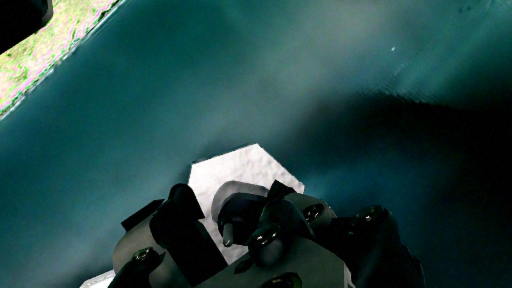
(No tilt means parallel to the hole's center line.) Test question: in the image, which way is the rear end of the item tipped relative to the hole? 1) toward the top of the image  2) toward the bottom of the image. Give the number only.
2
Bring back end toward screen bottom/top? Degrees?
Toward screen top, 16°
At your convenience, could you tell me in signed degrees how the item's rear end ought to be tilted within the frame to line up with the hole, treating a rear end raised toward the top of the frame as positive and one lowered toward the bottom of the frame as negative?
+16°
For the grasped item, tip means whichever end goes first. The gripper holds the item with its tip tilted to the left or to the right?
The tip is tilted to the right.
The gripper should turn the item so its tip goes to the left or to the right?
So the tip goes to the left.
